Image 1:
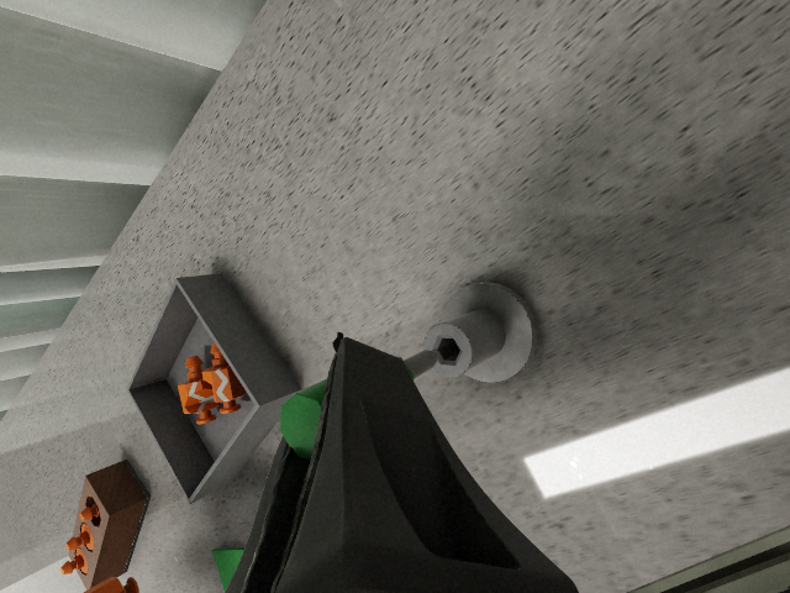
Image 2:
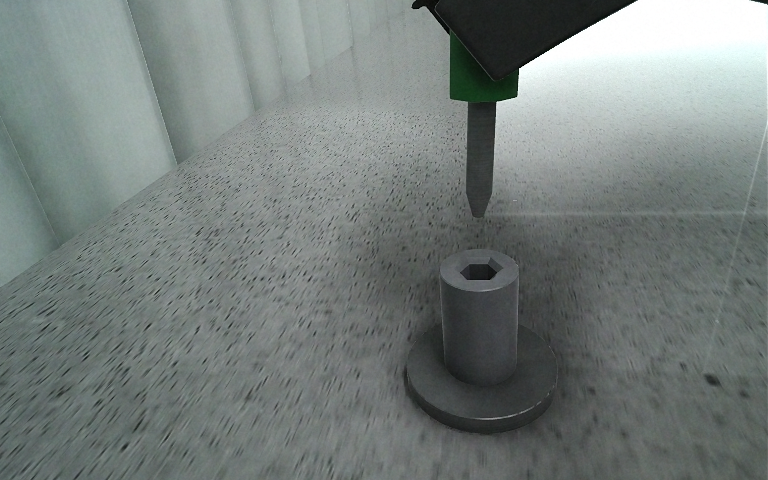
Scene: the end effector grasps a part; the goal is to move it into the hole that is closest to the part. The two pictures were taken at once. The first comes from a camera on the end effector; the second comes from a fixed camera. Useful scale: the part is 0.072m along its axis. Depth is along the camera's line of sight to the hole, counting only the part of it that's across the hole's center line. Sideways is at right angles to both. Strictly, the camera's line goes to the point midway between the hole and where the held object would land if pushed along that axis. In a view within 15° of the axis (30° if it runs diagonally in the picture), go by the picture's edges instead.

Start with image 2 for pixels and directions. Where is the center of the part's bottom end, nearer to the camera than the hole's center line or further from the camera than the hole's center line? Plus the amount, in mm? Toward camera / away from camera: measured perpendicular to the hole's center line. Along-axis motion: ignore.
further, 3.7 mm
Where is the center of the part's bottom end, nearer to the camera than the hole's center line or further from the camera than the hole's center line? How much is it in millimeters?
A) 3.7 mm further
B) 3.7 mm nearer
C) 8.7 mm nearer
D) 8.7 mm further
A
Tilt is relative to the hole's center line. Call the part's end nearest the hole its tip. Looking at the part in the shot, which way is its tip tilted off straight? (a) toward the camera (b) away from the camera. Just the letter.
a
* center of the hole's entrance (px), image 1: (447, 350)
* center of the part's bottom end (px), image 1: (435, 354)
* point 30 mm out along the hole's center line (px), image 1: (404, 369)
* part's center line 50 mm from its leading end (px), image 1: (357, 398)
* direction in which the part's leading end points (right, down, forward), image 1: [0.50, -0.14, 0.85]
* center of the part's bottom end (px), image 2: (478, 216)
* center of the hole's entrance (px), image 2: (478, 268)
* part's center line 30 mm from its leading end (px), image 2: (482, 104)
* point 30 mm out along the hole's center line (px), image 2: (476, 167)
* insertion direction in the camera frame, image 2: [0.10, 0.87, 0.48]
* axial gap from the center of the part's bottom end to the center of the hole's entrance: 14.4 mm
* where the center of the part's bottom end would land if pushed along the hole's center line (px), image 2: (478, 261)
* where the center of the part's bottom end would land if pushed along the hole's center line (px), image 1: (454, 346)
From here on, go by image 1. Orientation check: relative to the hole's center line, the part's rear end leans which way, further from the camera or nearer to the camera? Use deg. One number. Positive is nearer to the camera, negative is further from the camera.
4
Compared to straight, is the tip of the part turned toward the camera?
No
